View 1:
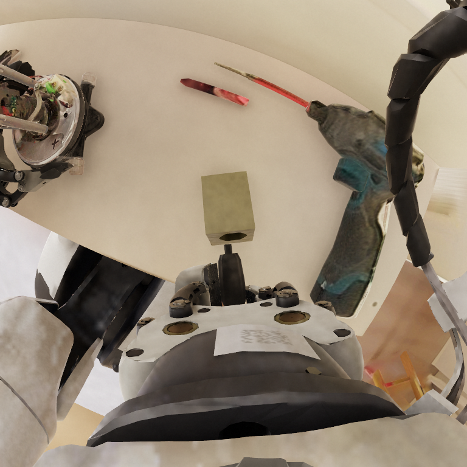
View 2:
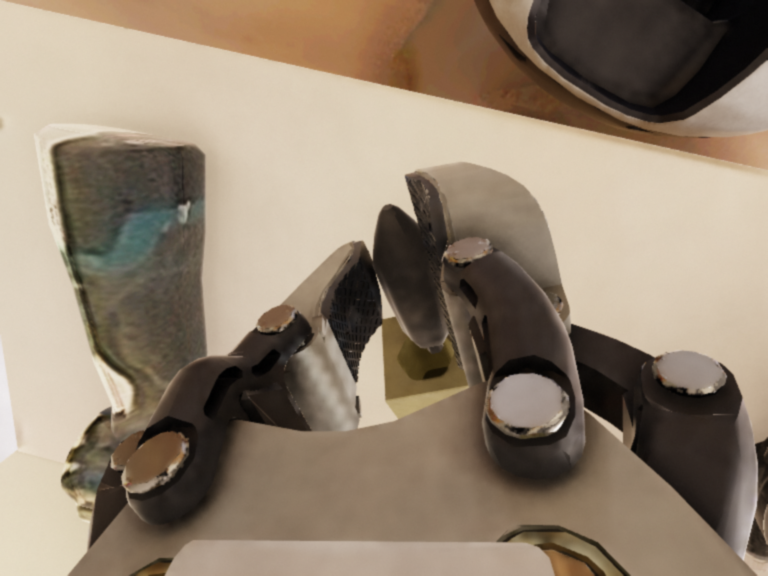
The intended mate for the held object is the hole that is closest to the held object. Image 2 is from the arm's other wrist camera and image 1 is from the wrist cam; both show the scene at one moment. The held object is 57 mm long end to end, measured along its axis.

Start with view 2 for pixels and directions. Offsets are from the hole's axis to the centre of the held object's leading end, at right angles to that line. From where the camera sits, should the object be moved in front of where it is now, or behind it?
behind

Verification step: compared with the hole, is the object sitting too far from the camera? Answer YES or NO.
NO

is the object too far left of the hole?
no

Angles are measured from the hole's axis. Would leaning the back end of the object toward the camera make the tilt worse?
No

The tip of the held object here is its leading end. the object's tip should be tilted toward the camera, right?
no
